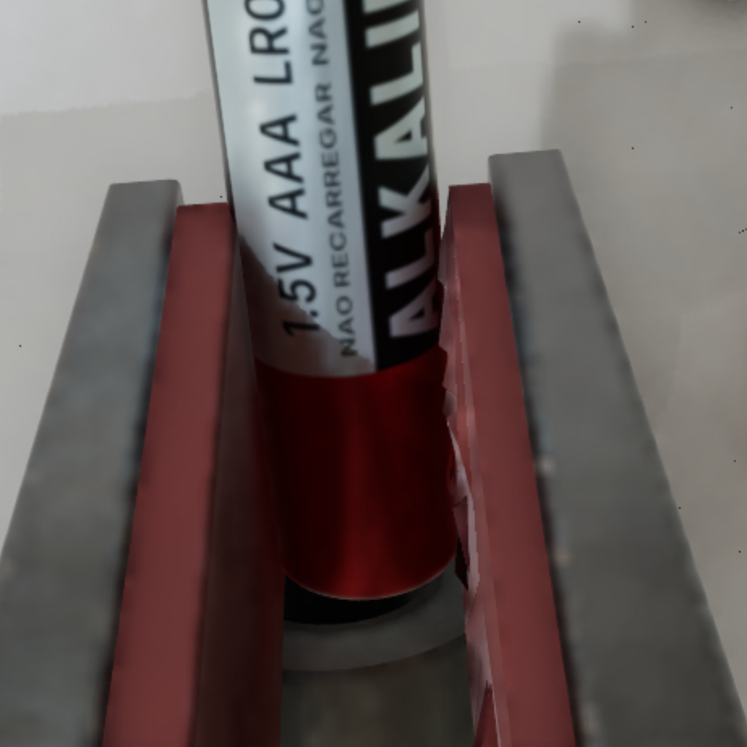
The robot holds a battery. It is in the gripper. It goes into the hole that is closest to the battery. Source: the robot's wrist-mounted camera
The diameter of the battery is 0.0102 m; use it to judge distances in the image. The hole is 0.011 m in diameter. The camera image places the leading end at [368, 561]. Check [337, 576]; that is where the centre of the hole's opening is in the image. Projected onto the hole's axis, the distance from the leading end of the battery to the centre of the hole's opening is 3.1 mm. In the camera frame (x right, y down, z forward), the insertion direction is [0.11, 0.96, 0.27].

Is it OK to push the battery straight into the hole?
No. Tilt the battery's back end 9° away from the viewer, pivoting on its leading end. Move the battery 1.8 mm to the left and 4.6 mm away from the viewer. Then slide it straight in.
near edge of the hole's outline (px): [341, 623]
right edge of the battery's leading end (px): [459, 552]
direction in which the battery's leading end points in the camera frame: [0.11, 0.90, 0.42]
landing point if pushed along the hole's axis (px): [373, 612]
